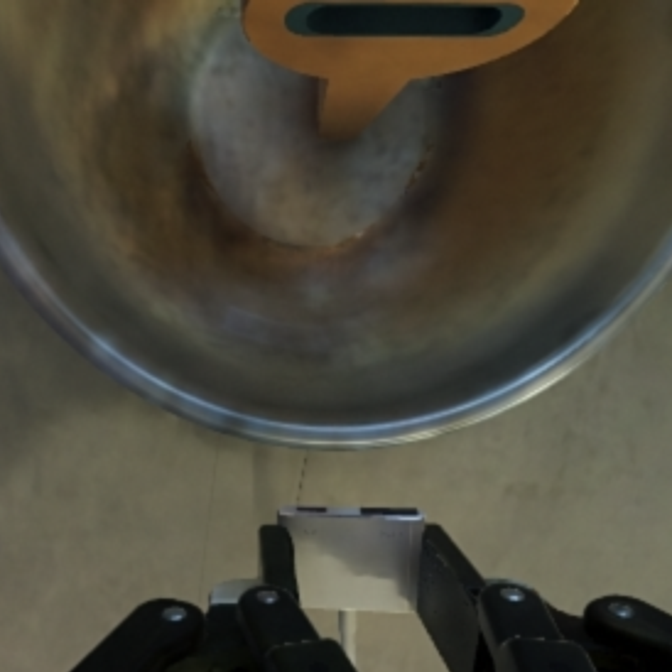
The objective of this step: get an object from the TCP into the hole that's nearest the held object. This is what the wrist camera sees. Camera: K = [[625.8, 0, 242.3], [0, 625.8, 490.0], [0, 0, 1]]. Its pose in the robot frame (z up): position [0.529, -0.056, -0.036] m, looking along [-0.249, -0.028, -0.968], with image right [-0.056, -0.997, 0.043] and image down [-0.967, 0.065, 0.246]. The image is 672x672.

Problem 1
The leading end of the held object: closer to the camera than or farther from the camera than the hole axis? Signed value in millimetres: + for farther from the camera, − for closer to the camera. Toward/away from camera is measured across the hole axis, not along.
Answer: +4.9
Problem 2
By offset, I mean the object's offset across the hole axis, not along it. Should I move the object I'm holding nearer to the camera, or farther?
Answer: I should move it nearer.
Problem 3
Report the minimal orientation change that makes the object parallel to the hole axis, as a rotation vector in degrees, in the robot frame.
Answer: [0, 0, 0]
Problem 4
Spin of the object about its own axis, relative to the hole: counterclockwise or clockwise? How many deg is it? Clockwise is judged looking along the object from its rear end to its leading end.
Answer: 9° counterclockwise
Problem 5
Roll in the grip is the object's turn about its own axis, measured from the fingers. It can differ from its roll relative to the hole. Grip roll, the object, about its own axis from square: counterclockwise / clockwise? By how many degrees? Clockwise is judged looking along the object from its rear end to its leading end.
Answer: 9° counterclockwise
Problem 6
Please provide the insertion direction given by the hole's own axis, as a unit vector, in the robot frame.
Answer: [1.00, -0.05, 0.00]
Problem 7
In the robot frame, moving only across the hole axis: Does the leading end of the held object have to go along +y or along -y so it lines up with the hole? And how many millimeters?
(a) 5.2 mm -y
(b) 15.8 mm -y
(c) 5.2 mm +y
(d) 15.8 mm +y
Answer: a
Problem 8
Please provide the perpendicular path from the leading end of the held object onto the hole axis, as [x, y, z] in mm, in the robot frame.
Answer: [-0.3, -5.2, 6.3]
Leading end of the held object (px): (350, 508)
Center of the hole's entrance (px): (402, 20)
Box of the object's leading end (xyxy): [277, 502, 425, 515]
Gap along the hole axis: 106.9 mm
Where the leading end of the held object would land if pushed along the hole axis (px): (370, 34)
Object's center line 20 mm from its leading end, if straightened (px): (347, 580)
